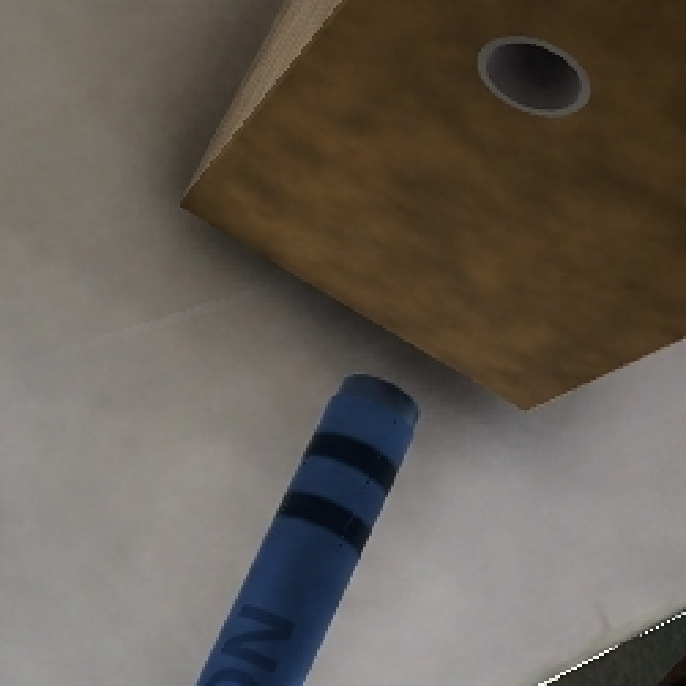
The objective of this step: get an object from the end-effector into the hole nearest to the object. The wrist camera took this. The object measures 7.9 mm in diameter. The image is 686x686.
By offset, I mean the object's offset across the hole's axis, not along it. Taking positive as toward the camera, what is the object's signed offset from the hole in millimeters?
-5.2 mm
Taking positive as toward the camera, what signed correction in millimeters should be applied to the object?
+5.2 mm
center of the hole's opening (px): [533, 77]
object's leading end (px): [382, 394]
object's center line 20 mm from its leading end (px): [288, 599]
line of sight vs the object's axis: 67°
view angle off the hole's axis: 54°
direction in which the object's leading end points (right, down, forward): [0.42, -0.86, 0.30]
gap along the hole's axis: 31.5 mm
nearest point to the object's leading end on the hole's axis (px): [399, 374]
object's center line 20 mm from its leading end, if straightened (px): [289, 599]
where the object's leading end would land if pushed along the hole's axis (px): [512, 106]
